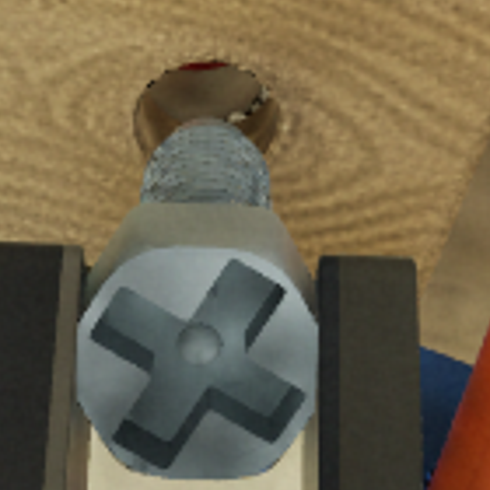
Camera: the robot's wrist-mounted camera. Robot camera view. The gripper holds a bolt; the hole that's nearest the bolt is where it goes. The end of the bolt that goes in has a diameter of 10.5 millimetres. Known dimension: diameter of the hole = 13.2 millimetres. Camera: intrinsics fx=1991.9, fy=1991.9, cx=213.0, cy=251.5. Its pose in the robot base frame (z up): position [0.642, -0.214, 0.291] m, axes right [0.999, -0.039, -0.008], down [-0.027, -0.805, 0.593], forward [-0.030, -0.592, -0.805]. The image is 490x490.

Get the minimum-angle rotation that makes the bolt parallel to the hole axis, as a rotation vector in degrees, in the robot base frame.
[18, -1, 0]

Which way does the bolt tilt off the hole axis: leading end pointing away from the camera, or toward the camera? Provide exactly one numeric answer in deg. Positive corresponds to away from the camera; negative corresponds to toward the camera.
18

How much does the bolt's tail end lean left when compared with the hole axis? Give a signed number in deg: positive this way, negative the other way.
0

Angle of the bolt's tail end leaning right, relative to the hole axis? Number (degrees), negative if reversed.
0

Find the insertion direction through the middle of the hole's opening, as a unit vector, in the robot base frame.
[0.00, 0.00, -1.00]

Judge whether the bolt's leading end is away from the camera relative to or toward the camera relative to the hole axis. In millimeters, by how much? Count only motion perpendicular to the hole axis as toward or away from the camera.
0.4 mm toward

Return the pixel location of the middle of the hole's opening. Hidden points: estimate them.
(207, 124)

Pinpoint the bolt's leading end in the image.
(207, 159)

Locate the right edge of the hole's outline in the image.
(277, 125)

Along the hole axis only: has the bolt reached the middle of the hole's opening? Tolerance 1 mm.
no

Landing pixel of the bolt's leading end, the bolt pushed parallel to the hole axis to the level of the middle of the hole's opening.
(208, 120)

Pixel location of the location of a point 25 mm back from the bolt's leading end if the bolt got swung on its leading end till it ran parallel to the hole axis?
(204, 328)
